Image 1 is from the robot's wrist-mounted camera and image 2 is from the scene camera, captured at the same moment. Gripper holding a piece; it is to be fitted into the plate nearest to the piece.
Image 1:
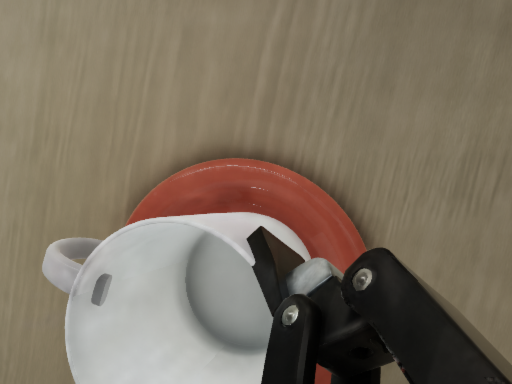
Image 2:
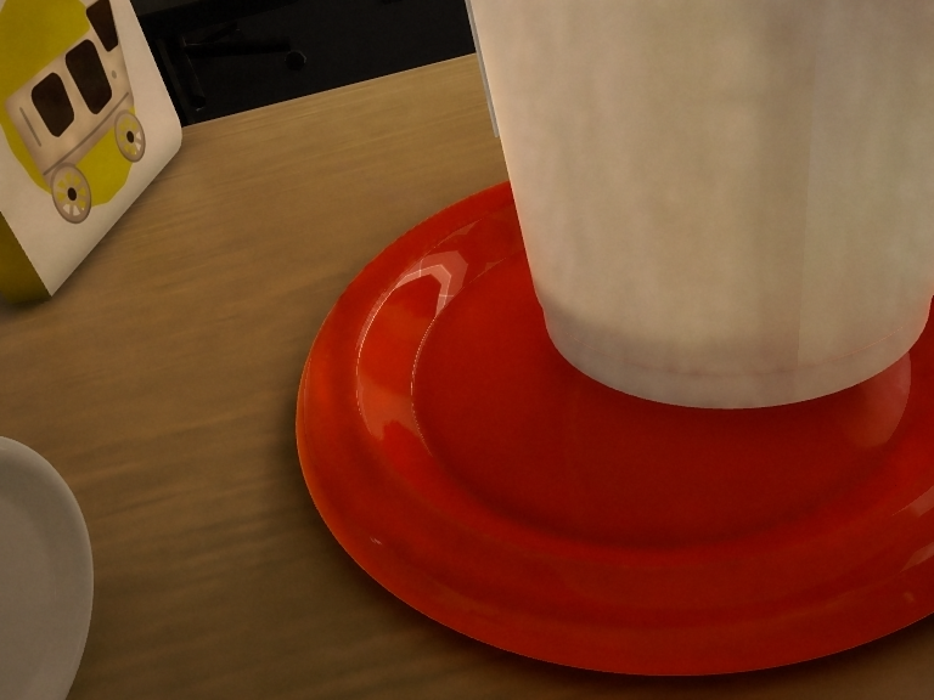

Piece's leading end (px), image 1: [249, 280]
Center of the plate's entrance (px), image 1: [232, 297]
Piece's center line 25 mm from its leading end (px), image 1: [233, 292]
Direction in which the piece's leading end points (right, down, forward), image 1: [0.27, -0.03, 0.96]
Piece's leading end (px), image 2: [725, 296]
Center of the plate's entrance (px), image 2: [644, 314]
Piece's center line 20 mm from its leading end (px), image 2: [724, 193]
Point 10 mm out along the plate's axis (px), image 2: [641, 271]
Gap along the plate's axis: 5 mm
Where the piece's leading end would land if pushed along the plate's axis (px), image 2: [725, 319]
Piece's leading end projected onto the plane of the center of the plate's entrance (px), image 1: [251, 277]
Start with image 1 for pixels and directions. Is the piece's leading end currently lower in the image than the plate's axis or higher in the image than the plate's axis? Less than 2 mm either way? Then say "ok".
Higher
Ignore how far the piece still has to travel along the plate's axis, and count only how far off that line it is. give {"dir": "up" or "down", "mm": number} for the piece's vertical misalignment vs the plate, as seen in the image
{"dir": "up", "mm": 11}
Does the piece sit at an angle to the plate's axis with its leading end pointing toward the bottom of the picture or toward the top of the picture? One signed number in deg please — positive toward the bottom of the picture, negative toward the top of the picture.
+2.0
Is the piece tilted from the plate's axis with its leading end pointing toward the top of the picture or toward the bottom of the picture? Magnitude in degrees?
Down, 2.0°
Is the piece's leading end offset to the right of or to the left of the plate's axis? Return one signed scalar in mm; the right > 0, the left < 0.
+10
